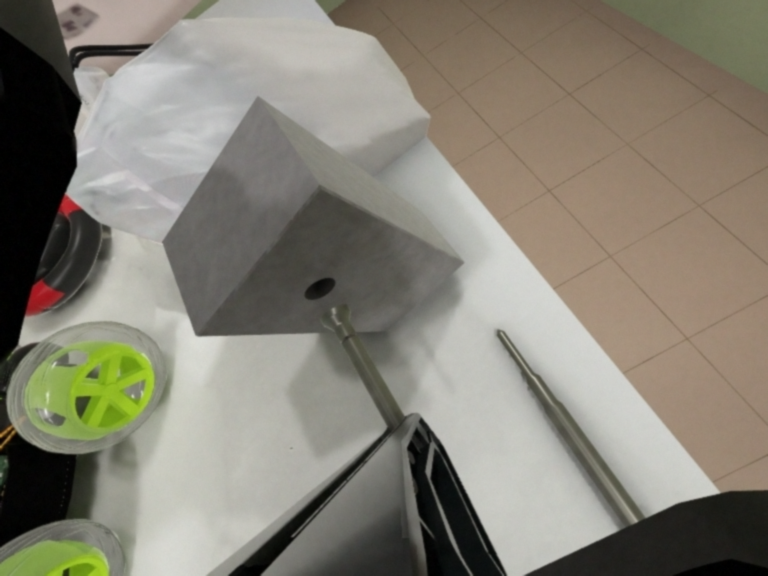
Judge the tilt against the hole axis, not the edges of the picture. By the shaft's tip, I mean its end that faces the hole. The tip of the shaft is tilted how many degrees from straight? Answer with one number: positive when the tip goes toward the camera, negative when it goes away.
+7.3°
